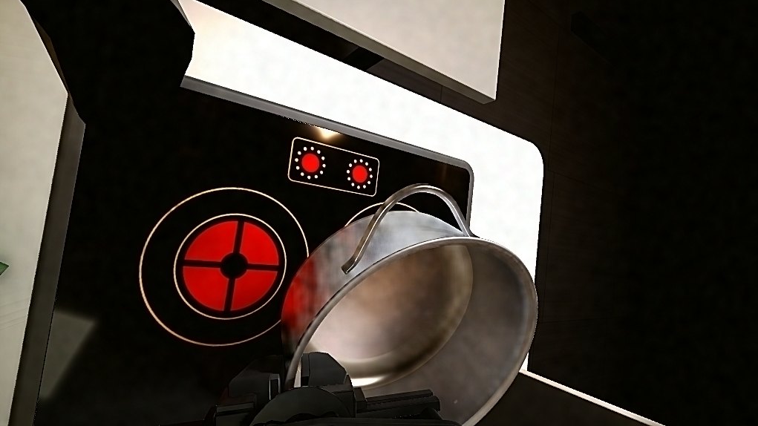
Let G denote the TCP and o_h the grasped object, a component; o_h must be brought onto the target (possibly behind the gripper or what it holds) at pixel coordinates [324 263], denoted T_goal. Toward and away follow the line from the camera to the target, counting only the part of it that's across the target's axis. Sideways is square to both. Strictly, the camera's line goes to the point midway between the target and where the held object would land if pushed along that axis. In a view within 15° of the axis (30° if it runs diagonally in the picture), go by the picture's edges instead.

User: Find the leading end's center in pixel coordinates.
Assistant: (380, 298)
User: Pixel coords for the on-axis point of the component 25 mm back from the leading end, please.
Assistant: (399, 326)
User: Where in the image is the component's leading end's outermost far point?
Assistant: (440, 318)
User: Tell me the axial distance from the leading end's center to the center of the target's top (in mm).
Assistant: 53
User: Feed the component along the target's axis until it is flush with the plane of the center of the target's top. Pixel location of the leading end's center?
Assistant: (337, 282)
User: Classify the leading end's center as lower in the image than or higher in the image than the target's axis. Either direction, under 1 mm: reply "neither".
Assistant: lower
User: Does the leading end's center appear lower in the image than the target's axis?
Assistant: yes
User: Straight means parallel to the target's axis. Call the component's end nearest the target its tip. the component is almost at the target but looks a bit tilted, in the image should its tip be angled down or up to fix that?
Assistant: its tip should be angled down.
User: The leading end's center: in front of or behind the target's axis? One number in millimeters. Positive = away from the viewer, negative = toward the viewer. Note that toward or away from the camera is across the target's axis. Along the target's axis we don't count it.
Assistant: 14
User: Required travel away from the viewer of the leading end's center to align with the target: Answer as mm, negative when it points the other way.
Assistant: -14
